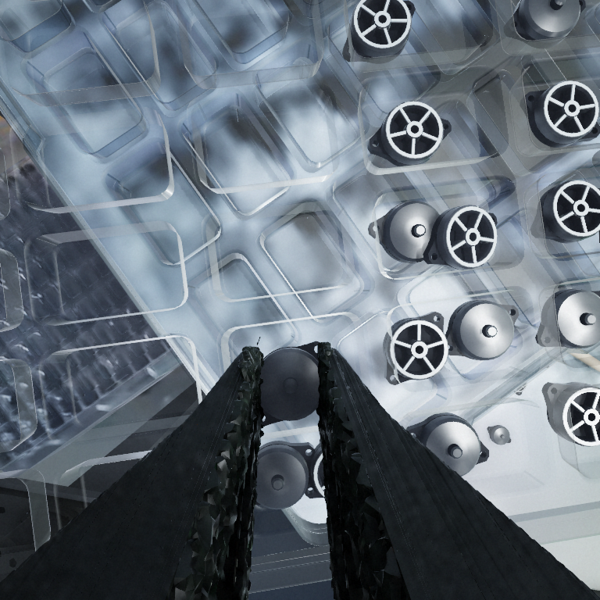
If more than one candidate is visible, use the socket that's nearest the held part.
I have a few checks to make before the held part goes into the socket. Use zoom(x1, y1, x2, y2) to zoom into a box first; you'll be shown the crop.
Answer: zoom(130, 270, 460, 600)
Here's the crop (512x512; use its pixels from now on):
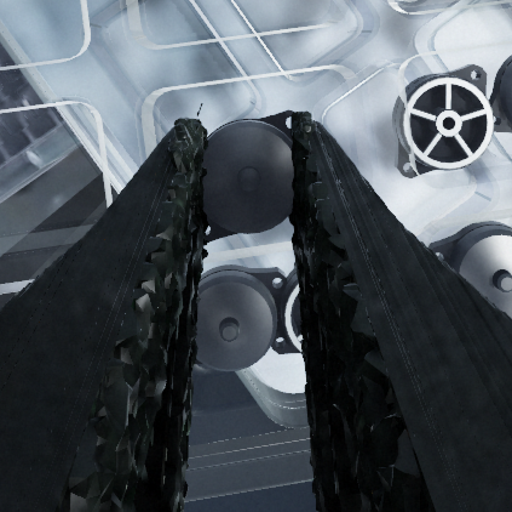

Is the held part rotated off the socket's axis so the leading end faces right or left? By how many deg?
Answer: Right, 0.2 degrees

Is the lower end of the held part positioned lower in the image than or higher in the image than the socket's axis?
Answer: Lower

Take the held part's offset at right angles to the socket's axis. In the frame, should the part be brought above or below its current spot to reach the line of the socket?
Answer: Above

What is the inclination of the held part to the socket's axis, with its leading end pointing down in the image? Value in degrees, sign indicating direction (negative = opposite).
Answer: 4.7
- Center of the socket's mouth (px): [257, 146]
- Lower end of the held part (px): [248, 173]
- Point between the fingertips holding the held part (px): [248, 146]
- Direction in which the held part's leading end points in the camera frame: [-0.04, 0.10, 0.99]
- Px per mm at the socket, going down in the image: 5.4
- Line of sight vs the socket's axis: 8.5 degrees
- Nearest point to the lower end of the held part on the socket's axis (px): [259, 151]
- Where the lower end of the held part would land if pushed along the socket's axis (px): [247, 166]
